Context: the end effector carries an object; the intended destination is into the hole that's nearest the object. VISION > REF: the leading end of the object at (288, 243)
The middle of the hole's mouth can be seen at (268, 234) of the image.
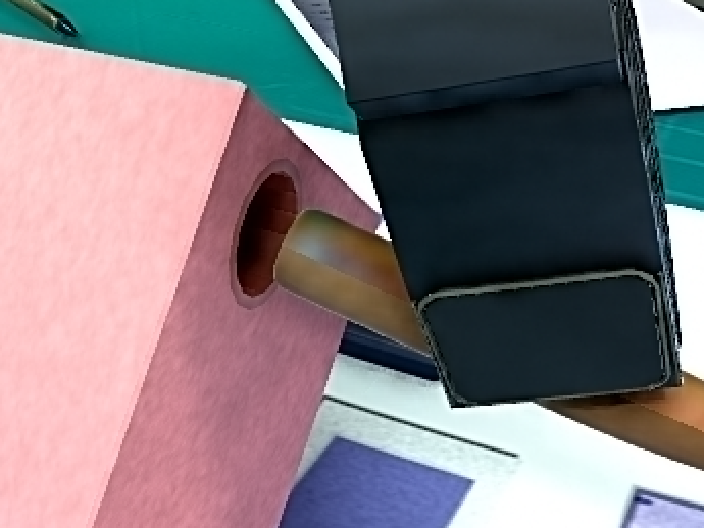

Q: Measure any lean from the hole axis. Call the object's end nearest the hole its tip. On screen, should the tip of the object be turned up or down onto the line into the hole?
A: down
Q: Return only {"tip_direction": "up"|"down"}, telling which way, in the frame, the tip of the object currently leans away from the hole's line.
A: {"tip_direction": "up"}
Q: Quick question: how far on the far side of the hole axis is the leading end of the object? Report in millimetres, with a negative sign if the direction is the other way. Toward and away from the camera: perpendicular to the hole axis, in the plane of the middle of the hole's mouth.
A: -1
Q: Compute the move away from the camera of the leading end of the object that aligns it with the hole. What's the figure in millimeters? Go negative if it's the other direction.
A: 1
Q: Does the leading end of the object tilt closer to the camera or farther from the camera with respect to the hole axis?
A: Closer
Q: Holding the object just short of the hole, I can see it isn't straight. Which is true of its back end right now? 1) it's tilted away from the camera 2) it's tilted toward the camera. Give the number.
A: 1
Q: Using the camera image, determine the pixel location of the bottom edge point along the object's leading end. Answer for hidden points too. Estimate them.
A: (270, 282)
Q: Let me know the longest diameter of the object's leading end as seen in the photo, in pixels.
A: 85
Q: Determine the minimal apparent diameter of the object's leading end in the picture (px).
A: 17
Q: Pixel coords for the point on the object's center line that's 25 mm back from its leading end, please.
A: (468, 325)
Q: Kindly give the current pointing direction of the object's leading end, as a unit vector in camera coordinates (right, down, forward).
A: [-0.87, -0.38, 0.32]
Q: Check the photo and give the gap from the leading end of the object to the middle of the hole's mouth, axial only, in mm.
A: 3
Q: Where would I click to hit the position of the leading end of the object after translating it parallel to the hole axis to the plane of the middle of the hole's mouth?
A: (265, 237)
